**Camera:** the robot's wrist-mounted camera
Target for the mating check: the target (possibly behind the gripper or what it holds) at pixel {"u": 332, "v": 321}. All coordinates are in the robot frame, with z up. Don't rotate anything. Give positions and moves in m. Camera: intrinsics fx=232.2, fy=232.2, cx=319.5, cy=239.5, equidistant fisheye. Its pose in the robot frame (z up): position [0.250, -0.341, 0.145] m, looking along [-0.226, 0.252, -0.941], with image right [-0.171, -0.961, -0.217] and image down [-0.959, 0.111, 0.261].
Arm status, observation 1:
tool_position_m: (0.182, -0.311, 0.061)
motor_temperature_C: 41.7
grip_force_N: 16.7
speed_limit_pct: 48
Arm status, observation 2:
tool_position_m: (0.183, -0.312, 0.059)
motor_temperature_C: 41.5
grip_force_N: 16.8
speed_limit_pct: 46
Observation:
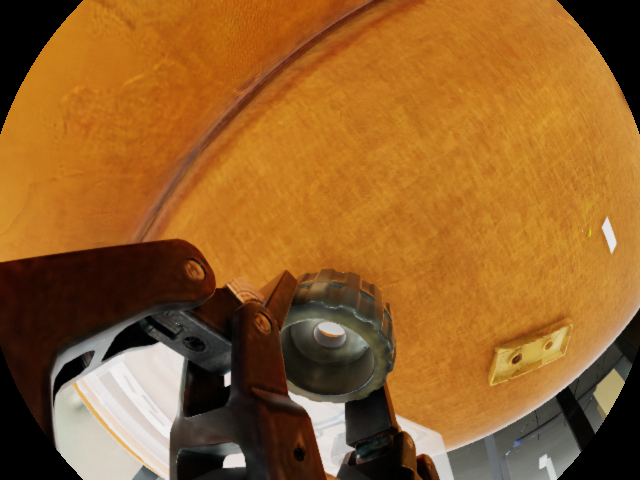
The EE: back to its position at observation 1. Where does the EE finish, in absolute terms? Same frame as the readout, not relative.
(0.182, -0.311, 0.061)
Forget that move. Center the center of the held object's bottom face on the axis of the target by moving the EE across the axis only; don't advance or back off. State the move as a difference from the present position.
(0.000, 0.000, 0.000)
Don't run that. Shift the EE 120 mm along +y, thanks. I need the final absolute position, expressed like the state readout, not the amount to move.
(0.183, -0.192, 0.059)
